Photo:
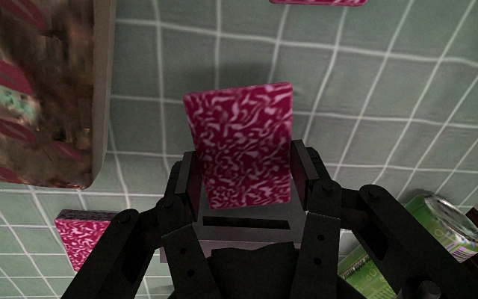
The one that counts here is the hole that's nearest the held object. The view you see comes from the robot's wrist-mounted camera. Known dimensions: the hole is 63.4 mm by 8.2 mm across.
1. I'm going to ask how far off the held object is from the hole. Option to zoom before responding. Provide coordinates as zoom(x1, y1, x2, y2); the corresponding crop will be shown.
zoom(90, 20, 340, 270)
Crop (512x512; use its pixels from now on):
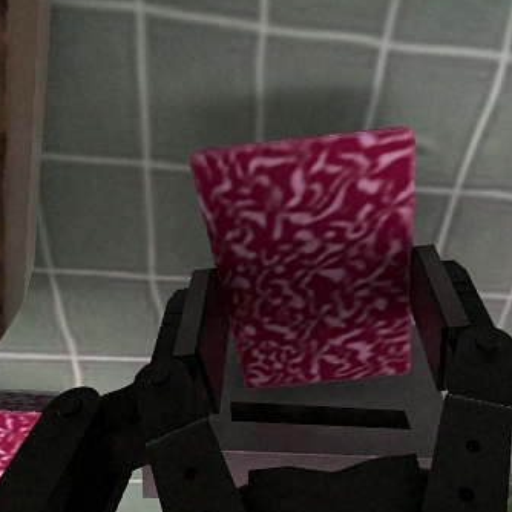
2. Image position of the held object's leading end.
(326, 381)
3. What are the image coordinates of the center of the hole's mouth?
(321, 415)
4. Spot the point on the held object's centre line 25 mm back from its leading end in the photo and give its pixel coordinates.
(320, 328)
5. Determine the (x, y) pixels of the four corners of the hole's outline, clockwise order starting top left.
(230, 401), (405, 410), (411, 429), (229, 421)
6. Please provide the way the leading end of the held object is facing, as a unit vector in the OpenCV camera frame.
[0.10, 0.81, 0.57]
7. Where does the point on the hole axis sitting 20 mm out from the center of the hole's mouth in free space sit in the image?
(332, 376)
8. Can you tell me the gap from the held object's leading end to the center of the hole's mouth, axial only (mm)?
10 mm
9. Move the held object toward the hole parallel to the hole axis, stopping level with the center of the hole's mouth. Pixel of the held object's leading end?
(321, 400)
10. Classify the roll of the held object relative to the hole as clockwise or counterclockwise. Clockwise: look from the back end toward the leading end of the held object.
Clockwise
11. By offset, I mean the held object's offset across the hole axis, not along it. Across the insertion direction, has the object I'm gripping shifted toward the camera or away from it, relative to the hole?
It has shifted away from the camera.
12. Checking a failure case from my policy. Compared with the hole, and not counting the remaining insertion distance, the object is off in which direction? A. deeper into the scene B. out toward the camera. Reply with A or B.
A
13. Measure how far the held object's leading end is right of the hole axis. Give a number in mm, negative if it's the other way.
-2
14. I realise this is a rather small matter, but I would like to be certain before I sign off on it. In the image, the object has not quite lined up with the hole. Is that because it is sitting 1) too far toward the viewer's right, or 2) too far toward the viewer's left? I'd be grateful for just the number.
2
